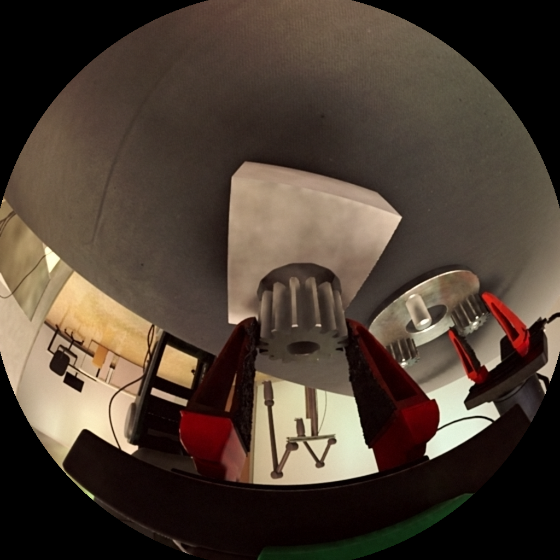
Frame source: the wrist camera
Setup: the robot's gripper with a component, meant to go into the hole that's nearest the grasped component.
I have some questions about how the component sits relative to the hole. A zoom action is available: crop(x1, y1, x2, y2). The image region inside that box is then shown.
crop(220, 230, 390, 400)
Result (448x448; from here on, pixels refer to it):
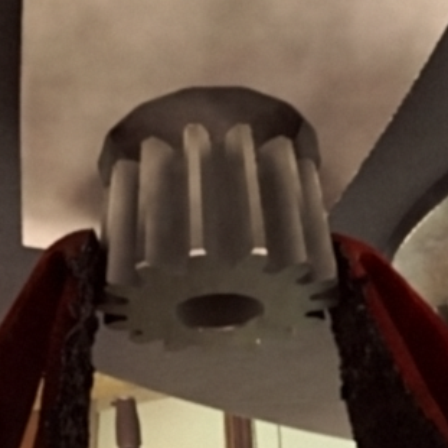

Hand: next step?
Move the component 4.5 mm toward the camera. Then guide it straight in.

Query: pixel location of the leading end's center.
(212, 196)

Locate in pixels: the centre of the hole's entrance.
(210, 171)

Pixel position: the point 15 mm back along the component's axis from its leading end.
(215, 262)

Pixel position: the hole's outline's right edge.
(320, 162)

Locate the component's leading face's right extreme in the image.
(317, 188)

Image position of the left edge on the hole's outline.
(99, 179)

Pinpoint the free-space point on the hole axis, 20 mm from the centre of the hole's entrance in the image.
(216, 260)

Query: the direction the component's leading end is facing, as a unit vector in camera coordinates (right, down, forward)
[0.02, -0.72, 0.69]

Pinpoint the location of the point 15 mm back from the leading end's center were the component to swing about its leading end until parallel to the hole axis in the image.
(216, 262)

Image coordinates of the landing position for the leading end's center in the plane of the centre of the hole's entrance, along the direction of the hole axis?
(211, 186)

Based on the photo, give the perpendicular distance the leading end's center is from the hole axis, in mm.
4.5
